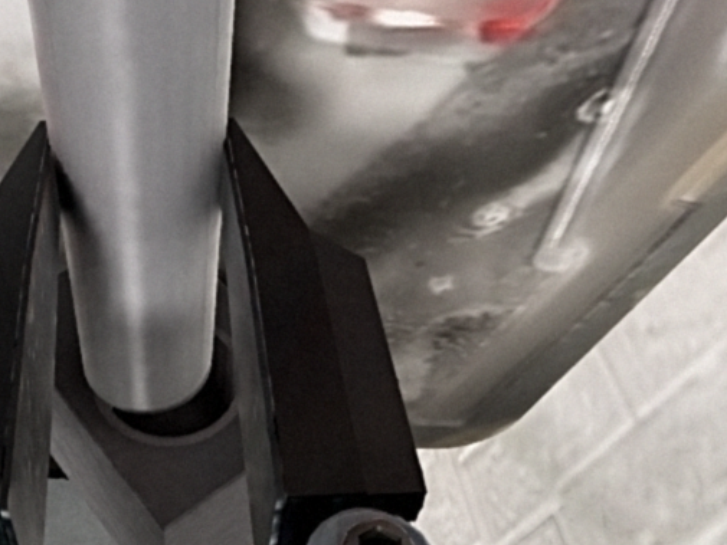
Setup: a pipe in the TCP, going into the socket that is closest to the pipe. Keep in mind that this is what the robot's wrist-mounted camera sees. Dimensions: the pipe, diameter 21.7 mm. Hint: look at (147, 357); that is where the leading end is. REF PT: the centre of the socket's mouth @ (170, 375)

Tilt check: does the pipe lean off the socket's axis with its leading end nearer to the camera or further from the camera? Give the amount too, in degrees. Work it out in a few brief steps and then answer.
Leading end at (147, 357)
50 mm back along its center line: (138, 142)
If it were straight, that would be at (138, 136)
The difference has a component of 6.0 px nearer to the camera
At about 5.42 px/mm, that's 6.0 / 5.42 = 1.1 mm
Its rear end leans asin(1.1 / 50) = 1° that way, so its leading end points further from the camera
Answer: Further, 1 degree
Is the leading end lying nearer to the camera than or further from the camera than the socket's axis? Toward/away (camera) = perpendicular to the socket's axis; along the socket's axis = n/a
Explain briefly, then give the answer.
Leading end at (147, 357), socket at (170, 375)
Gap along the axis ≈ 15.4 mm
Pushed straight in, it lands at (149, 404)
Its miss has a component of 27.4 px nearer to the camera
Scale that way ≈ 4.62 px/mm
Offset = 27.4 / 4.62 = 5.9 mm
Answer: Nearer
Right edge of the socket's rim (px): (238, 373)
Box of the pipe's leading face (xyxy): [82, 305, 211, 414]
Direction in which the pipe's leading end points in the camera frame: [-0.03, 0.61, 0.79]
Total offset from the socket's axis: 7.1 mm
